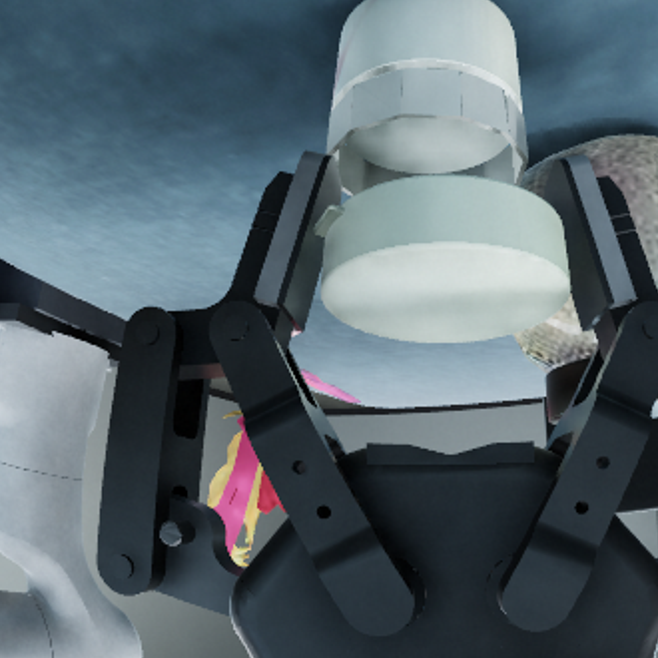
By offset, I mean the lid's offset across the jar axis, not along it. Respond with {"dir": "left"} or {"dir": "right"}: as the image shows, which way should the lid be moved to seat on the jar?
{"dir": "left"}

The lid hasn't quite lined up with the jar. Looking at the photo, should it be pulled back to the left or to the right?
It should be pulled back to the left.

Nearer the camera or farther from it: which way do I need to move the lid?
Farther from it.

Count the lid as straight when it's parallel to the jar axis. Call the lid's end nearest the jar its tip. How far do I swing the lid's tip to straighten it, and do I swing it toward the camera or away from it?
5°, toward the camera

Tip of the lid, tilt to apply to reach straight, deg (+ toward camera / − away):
5°
